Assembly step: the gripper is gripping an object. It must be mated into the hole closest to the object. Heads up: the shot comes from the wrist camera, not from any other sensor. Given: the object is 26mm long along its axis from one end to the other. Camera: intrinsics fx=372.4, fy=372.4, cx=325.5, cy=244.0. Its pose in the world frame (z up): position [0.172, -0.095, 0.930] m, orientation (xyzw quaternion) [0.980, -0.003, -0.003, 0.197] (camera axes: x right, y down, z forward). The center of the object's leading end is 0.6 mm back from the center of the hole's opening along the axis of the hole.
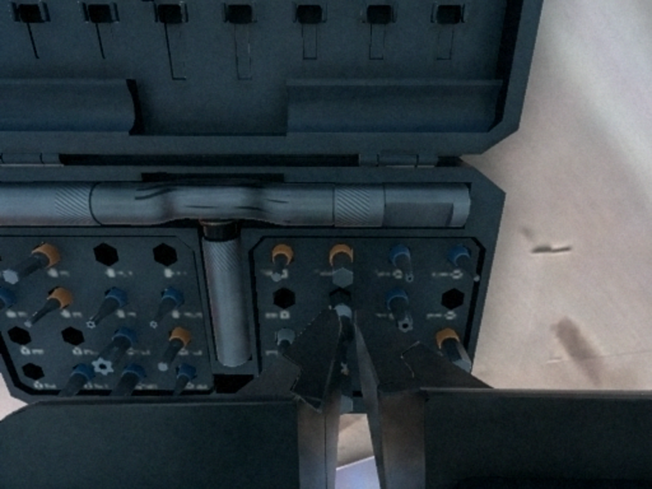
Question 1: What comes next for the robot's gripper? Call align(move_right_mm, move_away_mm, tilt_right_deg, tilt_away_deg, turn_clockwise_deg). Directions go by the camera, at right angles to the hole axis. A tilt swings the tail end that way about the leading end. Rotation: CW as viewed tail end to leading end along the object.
align(0.4, -0.5, -3, 7, 0)
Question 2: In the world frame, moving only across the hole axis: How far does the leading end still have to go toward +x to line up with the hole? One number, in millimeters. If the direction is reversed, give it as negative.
+0.3
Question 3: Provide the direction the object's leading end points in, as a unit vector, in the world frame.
[-0.04, -0.12, -0.99]
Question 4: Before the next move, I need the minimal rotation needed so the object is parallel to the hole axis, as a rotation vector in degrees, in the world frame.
[7, -2, 0]
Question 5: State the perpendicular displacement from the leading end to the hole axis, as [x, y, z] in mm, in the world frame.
[0.3, 0.5, 0.0]
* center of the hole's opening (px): (340, 298)
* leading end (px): (339, 301)
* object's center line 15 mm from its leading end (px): (342, 323)
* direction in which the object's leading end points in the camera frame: [-0.03, -0.27, 0.96]
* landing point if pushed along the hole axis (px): (339, 300)
